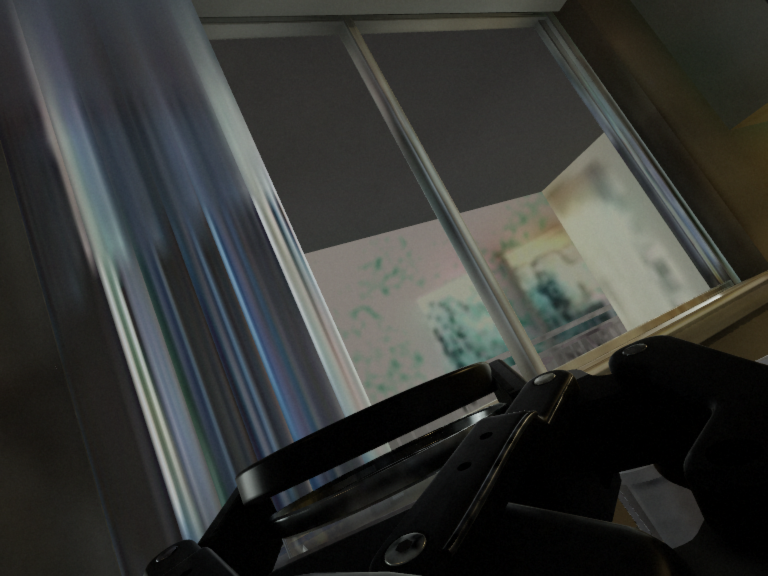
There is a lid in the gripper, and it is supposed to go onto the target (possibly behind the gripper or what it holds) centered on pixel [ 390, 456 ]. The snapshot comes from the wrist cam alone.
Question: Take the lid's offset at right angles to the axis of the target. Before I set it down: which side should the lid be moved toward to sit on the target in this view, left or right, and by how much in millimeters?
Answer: Right, 2.2 millimeters

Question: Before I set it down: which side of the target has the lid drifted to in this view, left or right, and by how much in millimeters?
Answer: Left, 2.2 millimeters

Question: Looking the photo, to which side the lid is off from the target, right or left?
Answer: Left
